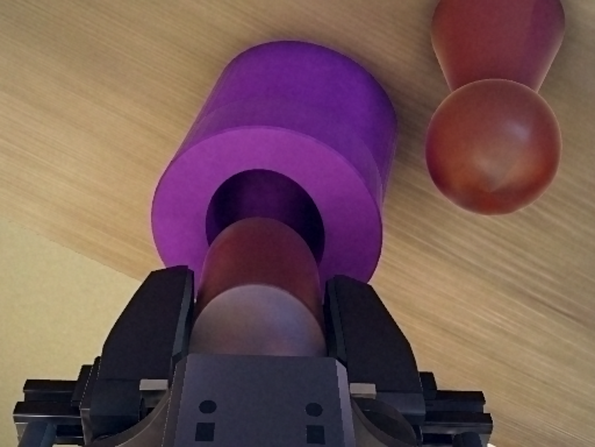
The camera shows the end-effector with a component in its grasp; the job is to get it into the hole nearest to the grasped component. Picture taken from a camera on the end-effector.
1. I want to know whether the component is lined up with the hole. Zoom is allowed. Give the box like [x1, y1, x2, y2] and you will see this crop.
[140, 130, 440, 430]
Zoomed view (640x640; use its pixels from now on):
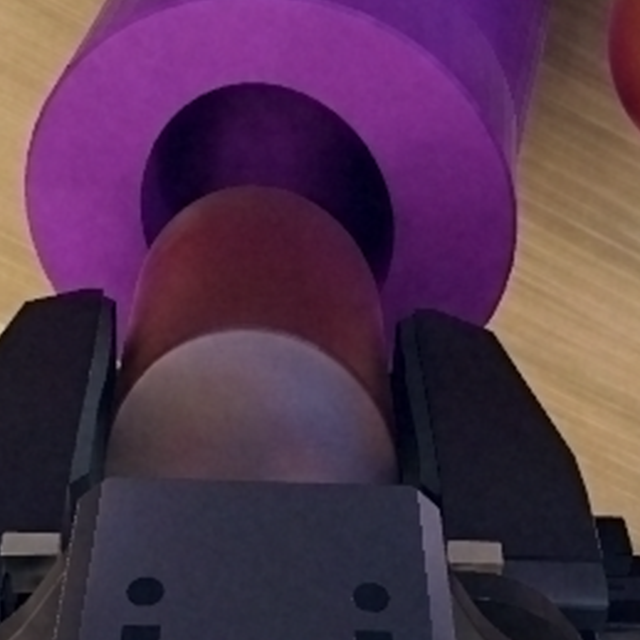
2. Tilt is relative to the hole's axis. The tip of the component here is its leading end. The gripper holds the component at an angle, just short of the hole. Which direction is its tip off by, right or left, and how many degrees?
Left, 6.0 degrees
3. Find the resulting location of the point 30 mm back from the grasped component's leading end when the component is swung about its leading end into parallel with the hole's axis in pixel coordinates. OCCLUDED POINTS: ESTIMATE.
(220, 468)
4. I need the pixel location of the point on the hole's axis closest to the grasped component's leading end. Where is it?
(261, 244)
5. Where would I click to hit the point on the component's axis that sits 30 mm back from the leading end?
(254, 444)
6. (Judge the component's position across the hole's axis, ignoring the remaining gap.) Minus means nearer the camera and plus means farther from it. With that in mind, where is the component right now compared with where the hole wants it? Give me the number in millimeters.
+13.0 mm
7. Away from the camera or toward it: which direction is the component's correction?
Toward the camera.
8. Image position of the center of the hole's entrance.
(266, 225)
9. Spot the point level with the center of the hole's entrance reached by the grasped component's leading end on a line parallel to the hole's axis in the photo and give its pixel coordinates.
(263, 305)
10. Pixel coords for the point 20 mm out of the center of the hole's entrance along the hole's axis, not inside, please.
(243, 308)
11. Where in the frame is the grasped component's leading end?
(258, 325)
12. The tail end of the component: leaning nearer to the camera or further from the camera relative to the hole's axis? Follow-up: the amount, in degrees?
Nearer, 8.8 deg
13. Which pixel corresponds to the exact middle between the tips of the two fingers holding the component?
(256, 360)
